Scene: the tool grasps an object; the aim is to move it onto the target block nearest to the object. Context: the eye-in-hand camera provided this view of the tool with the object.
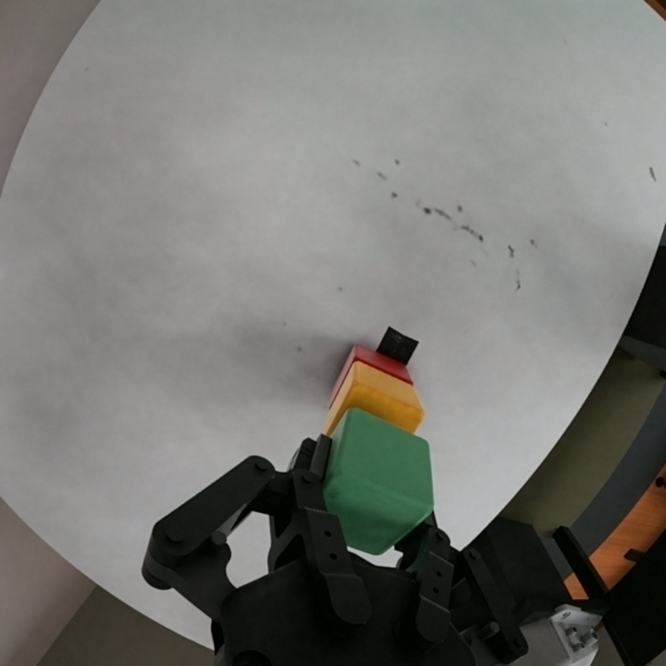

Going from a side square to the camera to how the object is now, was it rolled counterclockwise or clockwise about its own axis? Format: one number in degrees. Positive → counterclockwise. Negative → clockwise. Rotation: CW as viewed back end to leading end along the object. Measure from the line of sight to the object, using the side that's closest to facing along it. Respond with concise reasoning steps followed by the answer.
Across its leading end, its midline runs from (331, 434) to (406, 468)
Square to the camera, that would run from (327, 446) to (412, 456)
So it's rolled about 23° clockwise
Final answer: -23
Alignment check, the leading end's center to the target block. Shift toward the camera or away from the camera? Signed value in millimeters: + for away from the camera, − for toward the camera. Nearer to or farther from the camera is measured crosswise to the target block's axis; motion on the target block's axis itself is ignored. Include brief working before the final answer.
Leading end at (369, 452), target block at (372, 431)
Gap along the axis ≈ 18.3 mm
Pushed straight on, it lands at (369, 436)
Its miss has a component of 4.2 px away from the camera
Scale that way ≈ 1.46 px/mm
Offset = 4.2 / 1.46 = 2.9 mm
Final answer: -2.9
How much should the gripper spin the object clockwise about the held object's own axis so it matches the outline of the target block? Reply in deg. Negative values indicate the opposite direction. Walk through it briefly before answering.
Across its leading end, its midline runs from (331, 434) to (406, 468)
Matched to the target block, that would run from (330, 435) to (407, 467)
So it's rolled about 2° clockwise
Final answer: -2
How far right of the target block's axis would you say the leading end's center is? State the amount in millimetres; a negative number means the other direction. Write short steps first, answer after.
Leading end at (369, 452), target block at (372, 431)
Gap along the axis ≈ 18.3 mm
Pushed straight on, it lands at (369, 436)
Its miss has a component of 3.7 px left
Scale that way ≈ 1.69 px/mm
Offset = 3.7 / 1.69 = 2.2 mm
Final answer: -2.2
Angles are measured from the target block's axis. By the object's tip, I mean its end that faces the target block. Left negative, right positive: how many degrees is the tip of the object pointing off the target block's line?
6°
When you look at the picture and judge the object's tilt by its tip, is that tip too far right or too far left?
The tip is too far right.
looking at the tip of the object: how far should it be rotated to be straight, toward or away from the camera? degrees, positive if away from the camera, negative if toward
+10°
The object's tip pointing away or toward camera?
toward
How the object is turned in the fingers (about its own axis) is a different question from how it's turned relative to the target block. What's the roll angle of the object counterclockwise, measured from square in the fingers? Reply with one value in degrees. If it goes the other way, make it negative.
2
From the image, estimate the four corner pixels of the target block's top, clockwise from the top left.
(354, 382), (426, 414), (388, 474), (320, 447)
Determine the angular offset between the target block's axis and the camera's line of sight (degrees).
28°
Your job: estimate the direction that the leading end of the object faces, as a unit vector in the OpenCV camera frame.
[0.17, -0.36, 0.92]
